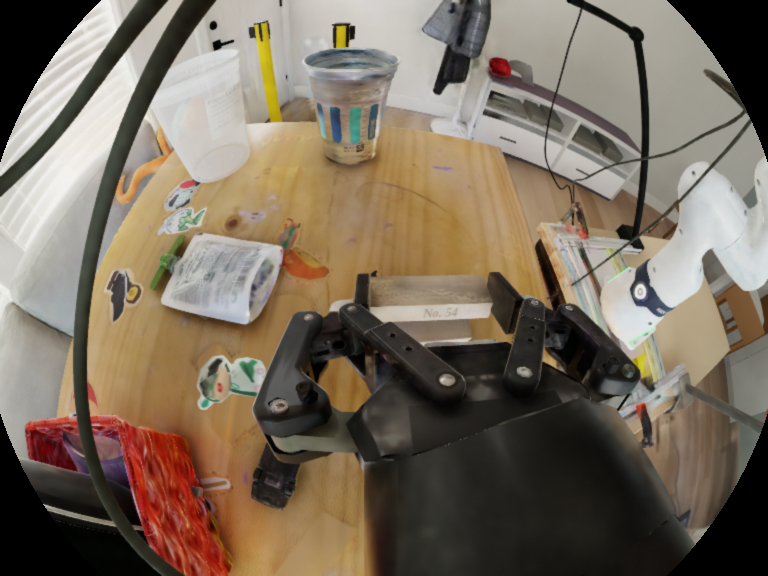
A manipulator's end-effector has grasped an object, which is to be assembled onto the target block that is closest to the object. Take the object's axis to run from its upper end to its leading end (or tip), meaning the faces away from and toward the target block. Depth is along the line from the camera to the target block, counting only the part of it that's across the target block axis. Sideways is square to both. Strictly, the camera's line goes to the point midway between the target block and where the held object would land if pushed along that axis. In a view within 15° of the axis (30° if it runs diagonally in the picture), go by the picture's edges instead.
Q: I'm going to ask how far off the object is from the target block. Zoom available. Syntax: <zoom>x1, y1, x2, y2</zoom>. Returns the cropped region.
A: <zoom>310, 190, 500, 380</zoom>
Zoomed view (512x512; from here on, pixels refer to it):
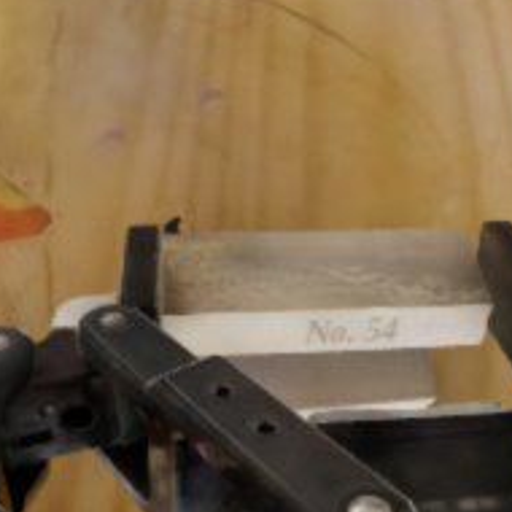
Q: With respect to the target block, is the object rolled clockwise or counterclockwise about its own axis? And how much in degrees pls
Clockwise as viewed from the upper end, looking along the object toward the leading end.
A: 3.5 degrees clockwise
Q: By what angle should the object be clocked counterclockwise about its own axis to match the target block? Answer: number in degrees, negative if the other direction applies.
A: +3.5
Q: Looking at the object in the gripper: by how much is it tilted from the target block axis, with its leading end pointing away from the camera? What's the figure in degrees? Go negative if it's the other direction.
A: -12.9
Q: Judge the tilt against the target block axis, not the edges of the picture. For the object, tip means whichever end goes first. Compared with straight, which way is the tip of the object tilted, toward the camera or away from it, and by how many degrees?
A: Toward the camera, 12.9°
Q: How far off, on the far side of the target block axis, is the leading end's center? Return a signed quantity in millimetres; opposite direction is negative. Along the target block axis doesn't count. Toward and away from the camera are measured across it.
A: +8
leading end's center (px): (317, 311)
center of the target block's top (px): (291, 364)
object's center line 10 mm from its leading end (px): (323, 281)
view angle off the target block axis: 23.2 degrees
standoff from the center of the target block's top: 17 mm
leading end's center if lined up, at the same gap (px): (306, 339)
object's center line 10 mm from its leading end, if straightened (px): (327, 292)
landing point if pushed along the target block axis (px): (302, 337)
